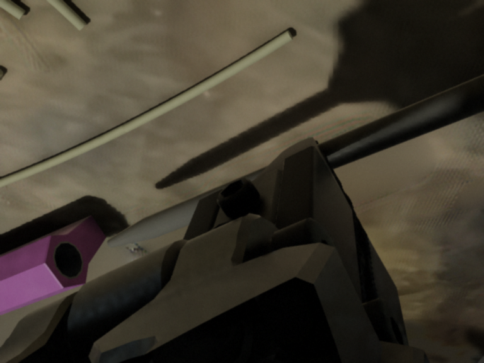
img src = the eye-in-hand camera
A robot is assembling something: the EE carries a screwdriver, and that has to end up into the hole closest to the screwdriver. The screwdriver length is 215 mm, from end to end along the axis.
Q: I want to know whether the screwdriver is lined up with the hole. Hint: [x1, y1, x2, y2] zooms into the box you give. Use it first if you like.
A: [0, 160, 200, 360]
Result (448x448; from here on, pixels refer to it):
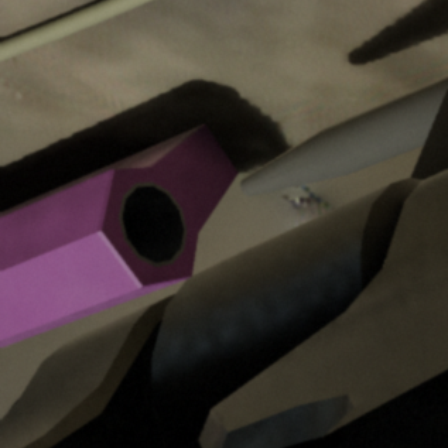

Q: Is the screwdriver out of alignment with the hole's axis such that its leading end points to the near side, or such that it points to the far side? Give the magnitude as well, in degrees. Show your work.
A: If it were straight, the screwdriver would be seen about 52° from end-on
It's seen about 44° from end-on
Its back end leans 52 - 44 = 8° to the near side, so its leading end points to the far side
Answer: 8 degrees to the far side

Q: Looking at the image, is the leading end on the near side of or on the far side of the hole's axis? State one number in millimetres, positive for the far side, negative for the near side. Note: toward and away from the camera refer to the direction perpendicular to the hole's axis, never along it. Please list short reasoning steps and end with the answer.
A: Leading end at (248, 186), hole at (154, 223)
Gap along the axis ≈ 18.3 mm
Pushed straight in, it lands at (138, 230)
Its miss has a component of 17.3 px to the near side
Scale that way ≈ 5.73 px/mm
Offset = 17.3 / 5.73 = 3.0 mm
Answer: -3.0

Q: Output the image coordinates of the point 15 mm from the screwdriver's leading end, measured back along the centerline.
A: (336, 151)

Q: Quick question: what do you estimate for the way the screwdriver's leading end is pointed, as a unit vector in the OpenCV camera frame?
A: [-0.80, 0.33, 0.49]

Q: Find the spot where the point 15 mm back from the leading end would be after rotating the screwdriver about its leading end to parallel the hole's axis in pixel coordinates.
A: (346, 147)
